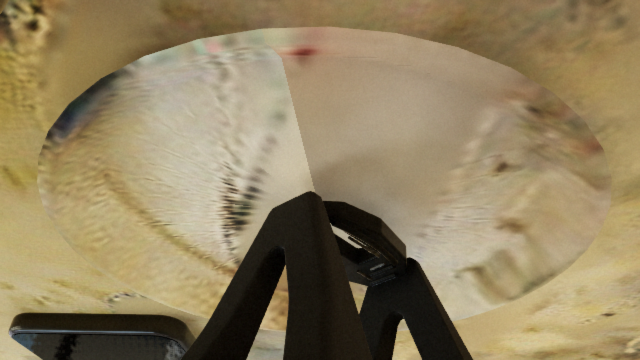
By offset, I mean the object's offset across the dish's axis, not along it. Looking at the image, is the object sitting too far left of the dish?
No
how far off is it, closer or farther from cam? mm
closer, 4 mm
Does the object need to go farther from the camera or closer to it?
Farther from the camera, by 4 mm.
